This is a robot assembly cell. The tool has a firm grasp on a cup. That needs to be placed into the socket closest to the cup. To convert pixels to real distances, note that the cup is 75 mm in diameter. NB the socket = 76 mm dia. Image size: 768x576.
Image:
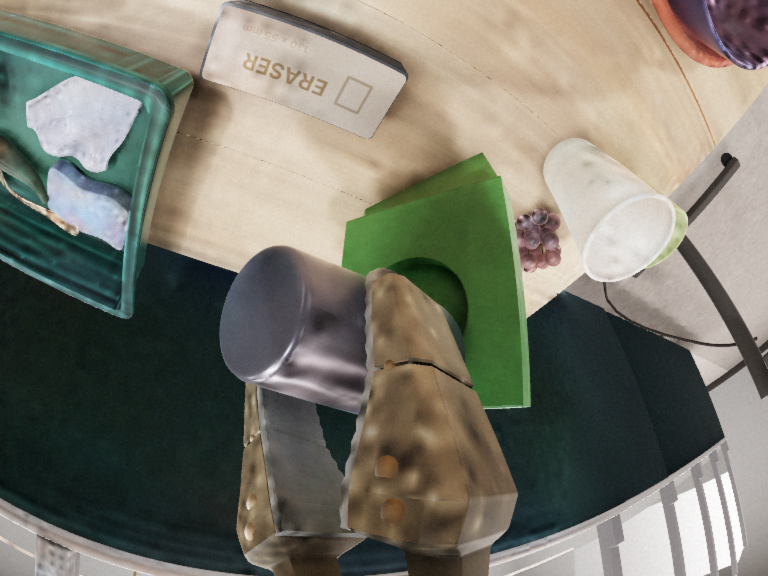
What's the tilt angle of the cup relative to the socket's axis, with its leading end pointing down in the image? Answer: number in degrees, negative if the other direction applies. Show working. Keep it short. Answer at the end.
Leading end at (403, 359)
50 mm back along its center line: (349, 342)
If it were straight, that would be at (348, 341)
The difference has a component of 0.6 px down in the image
At about 2.2 px/mm, that's 0.6 / 2.2 = 0.3 mm
Its rear end leans asin(0.3 / 50) = 0° that way
Final answer: 0
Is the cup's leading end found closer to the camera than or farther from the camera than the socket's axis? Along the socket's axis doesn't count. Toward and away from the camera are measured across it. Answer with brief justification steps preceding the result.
Leading end at (403, 359), socket at (406, 316)
Gap along the axis ≈ 0.6 mm
Pushed straight in, it lands at (403, 359)
Its miss has a component of 14.7 px closer to the camera
Scale that way ≈ 1.46 px/mm
Offset = 14.7 / 1.46 = 10.1 mm
Final answer: closer
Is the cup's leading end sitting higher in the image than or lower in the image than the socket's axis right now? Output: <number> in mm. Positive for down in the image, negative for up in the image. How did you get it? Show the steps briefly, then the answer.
Leading end at (403, 359), socket at (406, 316)
Gap along the axis ≈ 0.6 mm
Pushed straight in, it lands at (403, 359)
Its miss has a component of 41.4 px down in the image
Scale that way ≈ 1.72 px/mm
Offset = 41.4 / 1.72 = 24.1 mm
Final answer: 24.1
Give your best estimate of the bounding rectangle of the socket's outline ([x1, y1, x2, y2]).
[355, 257, 467, 380]
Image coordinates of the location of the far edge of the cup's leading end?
(356, 337)
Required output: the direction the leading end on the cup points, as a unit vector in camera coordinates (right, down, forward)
[0.53, 0.32, 0.78]
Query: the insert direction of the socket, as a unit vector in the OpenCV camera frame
[0.53, 0.33, 0.78]
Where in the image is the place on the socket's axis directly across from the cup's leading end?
(406, 315)
